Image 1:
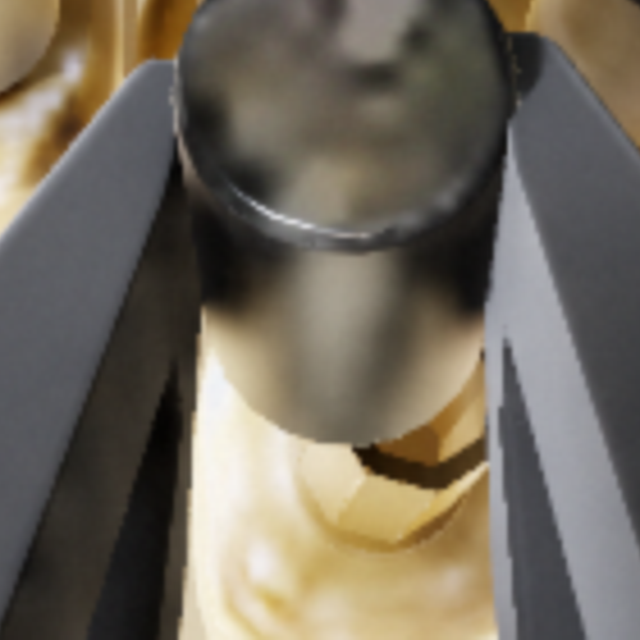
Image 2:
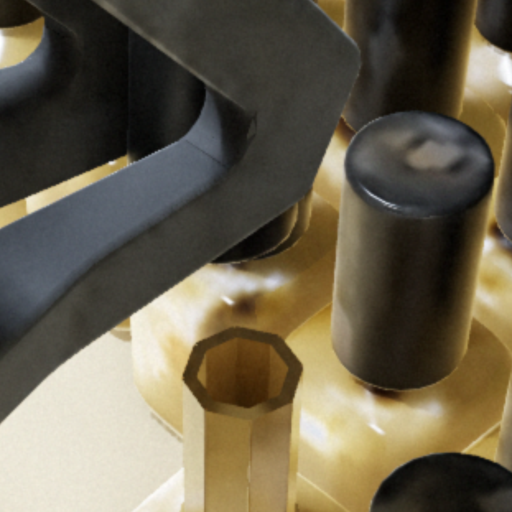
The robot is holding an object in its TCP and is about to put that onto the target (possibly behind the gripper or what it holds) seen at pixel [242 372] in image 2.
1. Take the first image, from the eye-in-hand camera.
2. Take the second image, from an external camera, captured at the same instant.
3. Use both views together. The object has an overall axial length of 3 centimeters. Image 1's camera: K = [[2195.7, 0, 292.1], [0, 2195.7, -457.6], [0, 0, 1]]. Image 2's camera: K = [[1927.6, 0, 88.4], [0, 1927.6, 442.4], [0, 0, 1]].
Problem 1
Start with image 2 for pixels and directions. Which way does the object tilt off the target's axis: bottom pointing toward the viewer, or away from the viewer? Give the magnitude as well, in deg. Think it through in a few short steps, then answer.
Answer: Bottom at (211, 216)
10 mm back along its center line: (216, 126)
If it were straight, that would be at (211, 137)
The difference has a component of 12.3 px away from the viewer
At about 7.9 px/mm, that's 12.3 / 7.9 = 1.6 mm
Its tail end leans asin(1.6 / 10) = 9° that way, so its bottom points toward the viewer
Answer: 9° toward
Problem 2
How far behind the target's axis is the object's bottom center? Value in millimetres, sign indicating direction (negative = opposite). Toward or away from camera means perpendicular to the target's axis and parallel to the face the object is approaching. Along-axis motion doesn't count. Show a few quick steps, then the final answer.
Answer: Bottom at (211, 216), target at (242, 372)
Gap along the axis ≈ 16.3 mm
Pushed straight on, it lands at (211, 329)
Its miss has a component of 42.6 px away from the viewer
Scale that way ≈ 7.81 px/mm
Offset = 42.6 / 7.81 = 5.5 mm
Answer: +5.5
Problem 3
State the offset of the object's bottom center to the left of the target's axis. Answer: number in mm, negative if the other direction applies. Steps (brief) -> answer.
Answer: Bottom at (211, 216), target at (242, 372)
Gap along the axis ≈ 16.3 mm
Pushed straight on, it lands at (211, 329)
Its miss has a component of 31.5 px to the left
Scale that way ≈ 10.17 px/mm
Offset = 31.5 / 10.17 = 3.1 mm
Answer: +3.1
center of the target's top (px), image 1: (421, 389)
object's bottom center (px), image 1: (346, 305)
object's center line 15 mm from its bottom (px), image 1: (345, 200)
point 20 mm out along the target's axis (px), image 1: (464, 322)
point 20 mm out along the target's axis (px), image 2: (245, 231)
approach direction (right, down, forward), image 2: [0.05, 0.60, 0.80]
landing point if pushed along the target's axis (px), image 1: (323, 360)
